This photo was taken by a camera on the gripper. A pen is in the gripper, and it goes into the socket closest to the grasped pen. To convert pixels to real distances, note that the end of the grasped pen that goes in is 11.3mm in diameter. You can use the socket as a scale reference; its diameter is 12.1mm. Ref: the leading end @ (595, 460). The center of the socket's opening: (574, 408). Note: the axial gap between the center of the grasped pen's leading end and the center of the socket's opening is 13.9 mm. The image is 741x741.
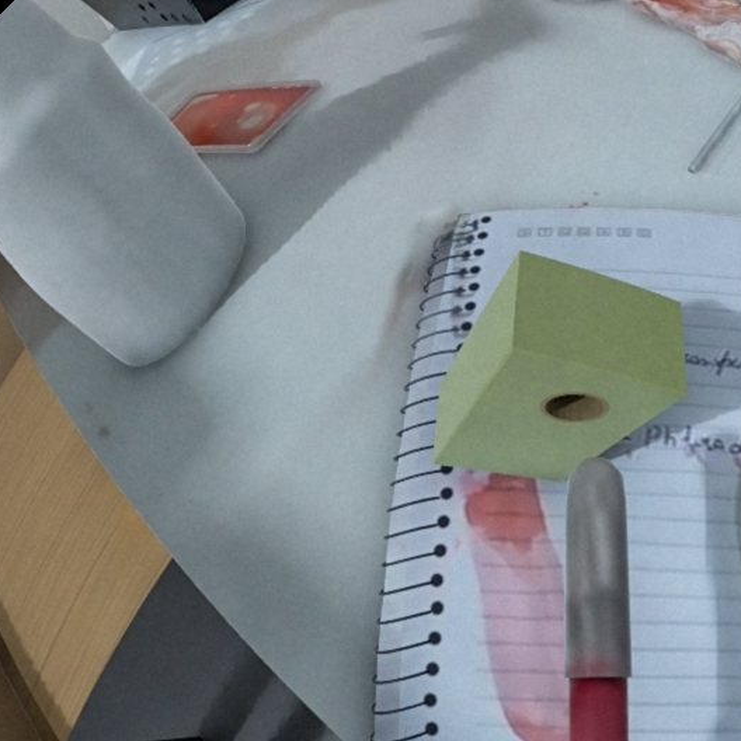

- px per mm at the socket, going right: 4.9
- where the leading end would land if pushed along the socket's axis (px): (595, 396)

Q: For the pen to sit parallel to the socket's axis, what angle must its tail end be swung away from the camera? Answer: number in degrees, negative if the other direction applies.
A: 2

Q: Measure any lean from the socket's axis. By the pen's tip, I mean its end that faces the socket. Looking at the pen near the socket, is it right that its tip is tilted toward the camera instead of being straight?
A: No

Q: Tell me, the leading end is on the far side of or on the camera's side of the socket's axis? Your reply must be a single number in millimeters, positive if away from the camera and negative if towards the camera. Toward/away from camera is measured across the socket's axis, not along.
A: -5

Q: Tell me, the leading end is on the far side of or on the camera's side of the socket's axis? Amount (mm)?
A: camera's side, 5 mm

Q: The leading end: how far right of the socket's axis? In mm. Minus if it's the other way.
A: 4

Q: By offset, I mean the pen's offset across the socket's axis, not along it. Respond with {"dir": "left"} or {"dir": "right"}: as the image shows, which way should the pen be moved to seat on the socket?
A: {"dir": "left"}
